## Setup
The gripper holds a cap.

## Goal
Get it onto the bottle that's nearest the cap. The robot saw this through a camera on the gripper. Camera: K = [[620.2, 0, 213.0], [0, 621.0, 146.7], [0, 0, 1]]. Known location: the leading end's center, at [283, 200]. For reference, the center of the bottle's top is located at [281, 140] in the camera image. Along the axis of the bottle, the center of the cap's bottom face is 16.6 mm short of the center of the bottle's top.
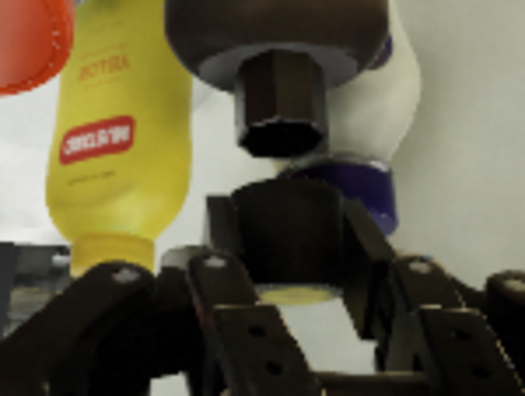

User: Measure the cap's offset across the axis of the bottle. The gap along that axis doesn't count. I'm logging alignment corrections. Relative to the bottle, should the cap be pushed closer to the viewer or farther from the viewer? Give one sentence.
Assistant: It should be pushed closer to the viewer.
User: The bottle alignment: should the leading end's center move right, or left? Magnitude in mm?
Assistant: 0 mm
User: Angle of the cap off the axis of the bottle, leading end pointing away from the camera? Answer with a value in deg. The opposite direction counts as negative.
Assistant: -1
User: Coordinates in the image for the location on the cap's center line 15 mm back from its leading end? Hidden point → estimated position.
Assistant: [286, 253]
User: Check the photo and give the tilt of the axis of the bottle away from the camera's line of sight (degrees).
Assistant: 62
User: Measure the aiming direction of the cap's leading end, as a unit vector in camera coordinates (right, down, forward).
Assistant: [0.00, -0.90, 0.44]
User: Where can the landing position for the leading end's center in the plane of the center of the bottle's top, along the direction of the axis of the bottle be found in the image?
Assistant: [280, 146]
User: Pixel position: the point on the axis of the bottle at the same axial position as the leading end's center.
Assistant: [284, 194]
